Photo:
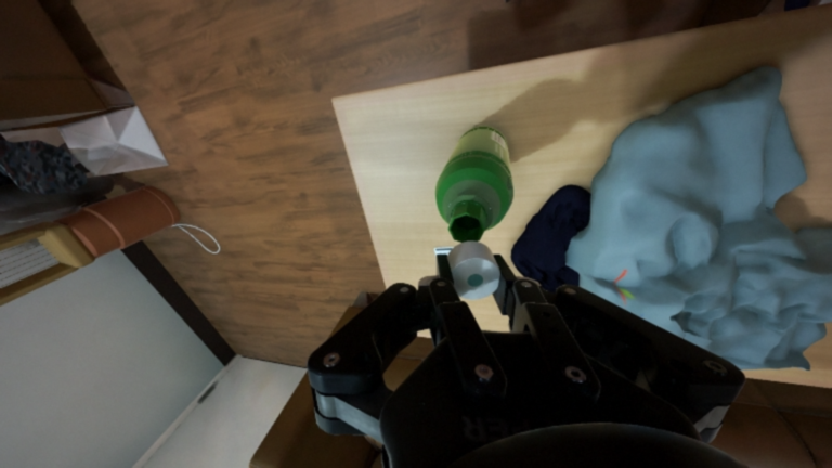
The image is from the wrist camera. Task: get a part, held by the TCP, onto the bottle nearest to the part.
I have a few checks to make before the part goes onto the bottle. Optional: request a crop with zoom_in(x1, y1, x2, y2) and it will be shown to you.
zoom_in(420, 190, 530, 300)
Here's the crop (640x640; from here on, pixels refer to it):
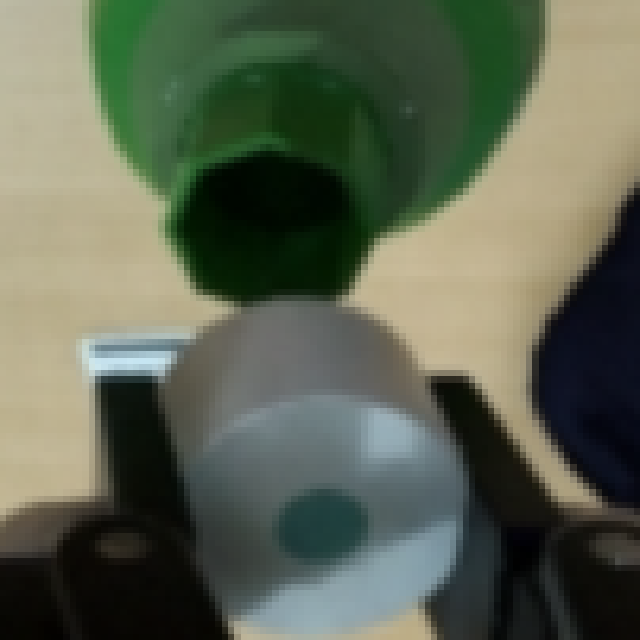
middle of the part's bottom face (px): (287, 411)
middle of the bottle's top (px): (268, 229)
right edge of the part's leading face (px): (423, 419)
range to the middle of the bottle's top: 17.6 cm
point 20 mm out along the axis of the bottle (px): (249, 326)
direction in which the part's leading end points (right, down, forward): [0.02, -0.46, 0.89]
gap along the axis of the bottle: 15.8 mm
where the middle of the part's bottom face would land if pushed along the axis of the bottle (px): (299, 332)
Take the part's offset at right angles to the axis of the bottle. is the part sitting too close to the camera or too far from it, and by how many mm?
too far from the camera, 13.5 mm
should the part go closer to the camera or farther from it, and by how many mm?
closer to the camera, 13.5 mm
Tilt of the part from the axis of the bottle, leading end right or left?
left
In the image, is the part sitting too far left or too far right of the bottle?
Right
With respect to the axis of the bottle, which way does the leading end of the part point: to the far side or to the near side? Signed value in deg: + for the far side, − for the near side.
6
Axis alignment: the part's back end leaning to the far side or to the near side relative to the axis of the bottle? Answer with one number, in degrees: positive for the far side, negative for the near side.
-6
